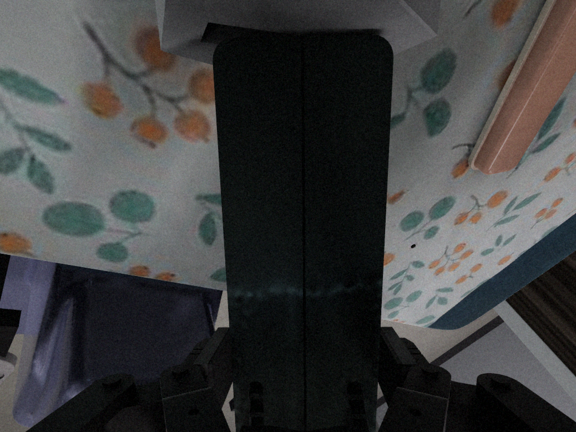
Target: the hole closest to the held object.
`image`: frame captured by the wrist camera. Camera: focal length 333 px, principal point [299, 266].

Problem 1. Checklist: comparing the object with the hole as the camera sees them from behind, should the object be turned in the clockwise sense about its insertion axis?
Yes

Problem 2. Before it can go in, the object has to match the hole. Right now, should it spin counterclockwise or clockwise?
clockwise

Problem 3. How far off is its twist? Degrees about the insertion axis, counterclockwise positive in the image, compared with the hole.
+25

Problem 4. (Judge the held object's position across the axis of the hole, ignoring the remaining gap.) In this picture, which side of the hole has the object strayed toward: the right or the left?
It has strayed toward the right.

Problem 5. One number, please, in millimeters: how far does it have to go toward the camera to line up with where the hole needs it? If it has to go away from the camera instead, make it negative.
-7 mm

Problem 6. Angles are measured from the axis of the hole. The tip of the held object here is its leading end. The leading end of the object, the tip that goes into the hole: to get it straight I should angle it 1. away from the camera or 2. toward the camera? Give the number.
2
